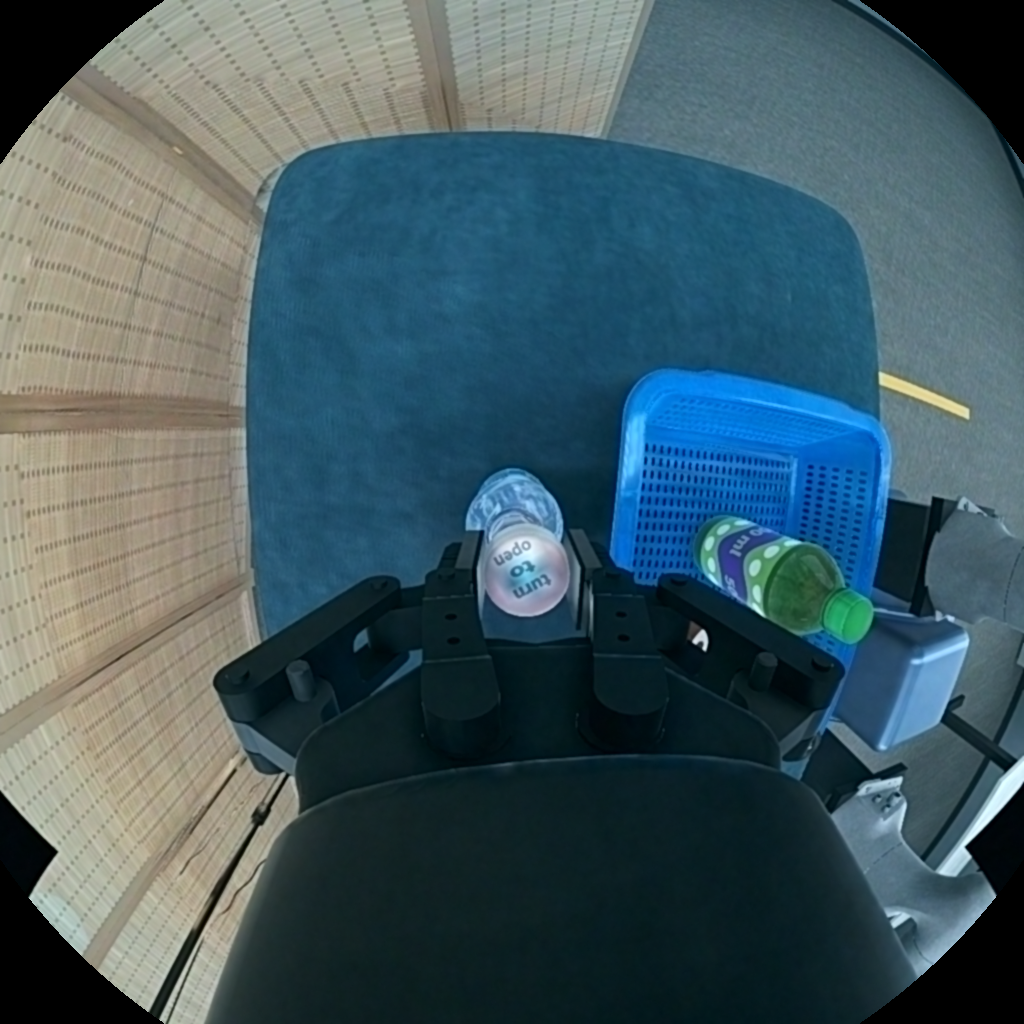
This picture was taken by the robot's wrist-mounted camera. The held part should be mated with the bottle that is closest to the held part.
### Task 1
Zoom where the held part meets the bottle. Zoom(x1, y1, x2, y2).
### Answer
zoom(400, 440, 560, 600)
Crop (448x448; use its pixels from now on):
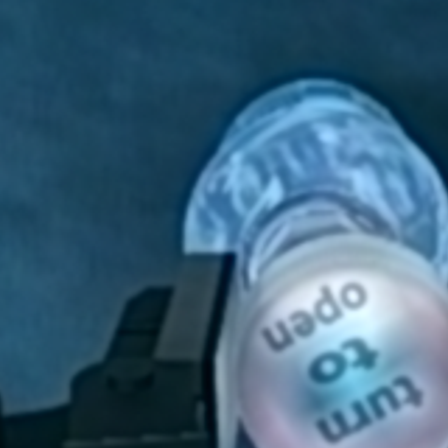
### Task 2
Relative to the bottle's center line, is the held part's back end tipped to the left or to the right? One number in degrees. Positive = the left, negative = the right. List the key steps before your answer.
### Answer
Leading end at (349, 348)
10 mm back along its center line: (352, 368)
If it were straight, that would be at (352, 370)
The difference has a component of 0.2 px to the left
At about 8.05 px/mm, that's 0.2 / 8.05 = 0.0 mm
Its back end leans asin(0.0 / 10) = 0° that way
=> 0
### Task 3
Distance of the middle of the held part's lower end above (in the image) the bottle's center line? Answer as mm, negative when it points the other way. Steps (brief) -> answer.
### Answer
Leading end at (349, 348), bottle at (323, 289)
Gap along the axis ≈ 64.2 mm
Pushed straight on, it lands at (335, 250)
Its miss has a component of 39.3 px toward the top of the picture
Scale that way ≈ 5.26 px/mm
Offset = 39.3 / 5.26 = 7.5 mm
=> 7.5
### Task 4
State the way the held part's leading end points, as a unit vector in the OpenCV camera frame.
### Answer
[-0.01, -0.13, 0.99]
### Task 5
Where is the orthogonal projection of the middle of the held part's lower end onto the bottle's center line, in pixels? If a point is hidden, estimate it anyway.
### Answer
(332, 401)
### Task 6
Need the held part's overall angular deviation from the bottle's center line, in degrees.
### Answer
2
